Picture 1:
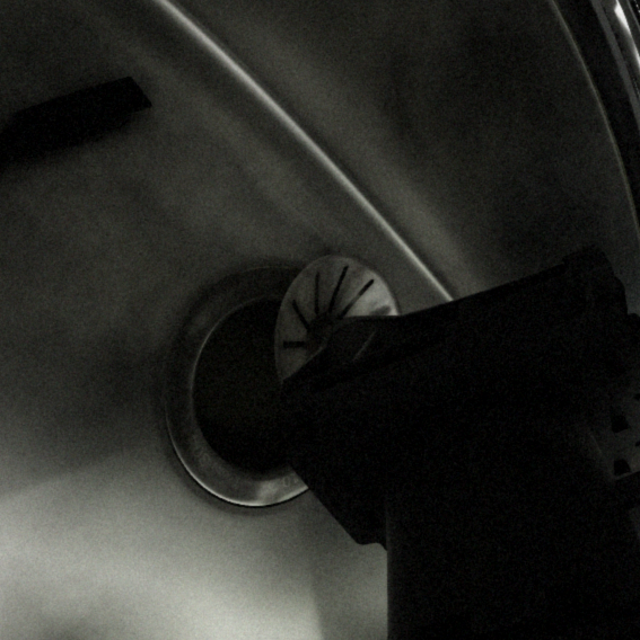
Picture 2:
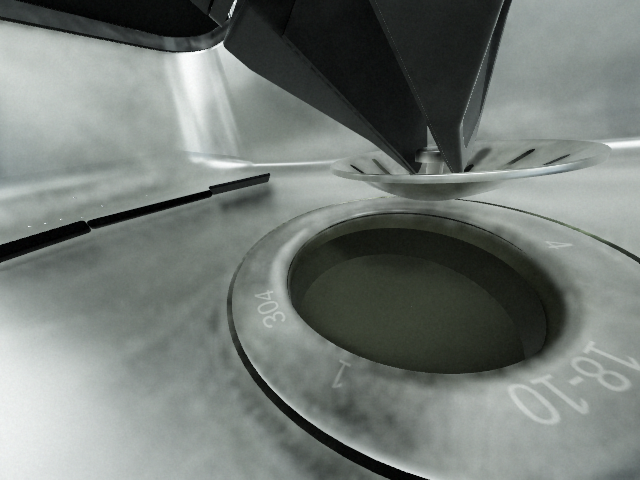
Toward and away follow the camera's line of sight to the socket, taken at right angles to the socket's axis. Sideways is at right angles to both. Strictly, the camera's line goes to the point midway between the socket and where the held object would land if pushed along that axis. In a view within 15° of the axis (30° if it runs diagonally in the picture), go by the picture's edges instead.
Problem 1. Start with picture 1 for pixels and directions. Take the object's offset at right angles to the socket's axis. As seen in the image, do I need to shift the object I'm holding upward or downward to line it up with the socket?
downward

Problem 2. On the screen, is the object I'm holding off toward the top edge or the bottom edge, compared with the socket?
top

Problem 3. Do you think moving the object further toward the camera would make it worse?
No
